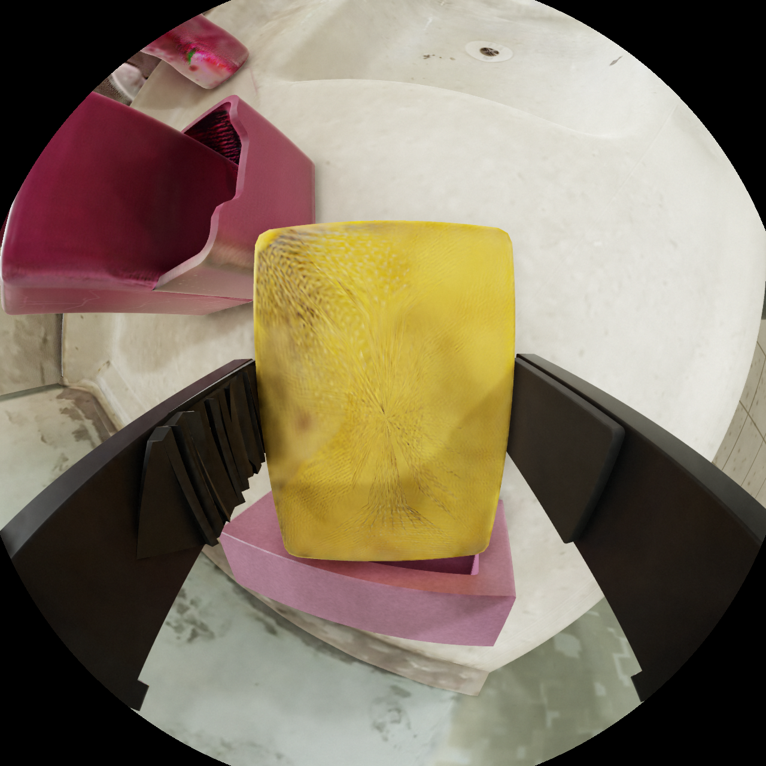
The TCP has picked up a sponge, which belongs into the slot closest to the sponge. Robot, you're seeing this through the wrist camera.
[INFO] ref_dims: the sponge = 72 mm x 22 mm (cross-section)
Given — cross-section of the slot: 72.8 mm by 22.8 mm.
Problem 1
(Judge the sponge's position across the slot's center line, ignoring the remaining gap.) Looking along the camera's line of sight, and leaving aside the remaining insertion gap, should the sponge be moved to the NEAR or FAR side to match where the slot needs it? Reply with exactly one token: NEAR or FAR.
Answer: FAR
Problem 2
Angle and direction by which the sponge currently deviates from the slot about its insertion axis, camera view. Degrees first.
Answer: 16° counterclockwise
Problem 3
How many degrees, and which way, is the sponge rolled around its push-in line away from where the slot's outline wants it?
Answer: 16° counterclockwise.
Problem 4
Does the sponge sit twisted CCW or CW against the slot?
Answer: It sits twisted 16° CCW.
